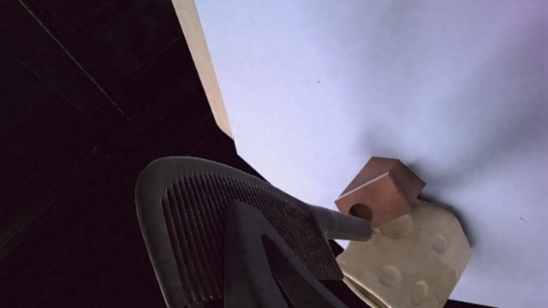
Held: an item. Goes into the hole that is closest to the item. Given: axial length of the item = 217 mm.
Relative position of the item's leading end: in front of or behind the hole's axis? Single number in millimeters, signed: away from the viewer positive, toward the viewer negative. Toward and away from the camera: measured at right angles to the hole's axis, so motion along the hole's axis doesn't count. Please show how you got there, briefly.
Leading end at x=364, y=230, hole at x=360, y=214
Gap along the axis ≈ 13.3 mm
Pushed straight in, it lands at x=365, y=226
Its miss has a component of 9.4 px away from the viewer
Scale that way ≈ 1.07 px/mm
Offset = 9.4 / 1.07 = 8.8 mm
Answer: 8.8
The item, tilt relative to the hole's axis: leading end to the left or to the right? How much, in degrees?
right, 17°
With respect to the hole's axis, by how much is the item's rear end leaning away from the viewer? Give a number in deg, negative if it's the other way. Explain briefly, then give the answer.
Leading end at x=364, y=230
50 mm back along its center line: x=342, y=227
If it were straight, that would be at x=357, y=250
The difference has a component of 13.6 px toward the viewer
At about 1.34 px/mm, that's 13.6 / 1.34 = 10.1 mm
Its rear end leans asin(10.1 / 50) = 12° that way, so its leading end points away from the viewer
Answer: -12
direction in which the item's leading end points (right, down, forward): [0.55, 0.26, 0.79]
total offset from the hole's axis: 11.6 mm
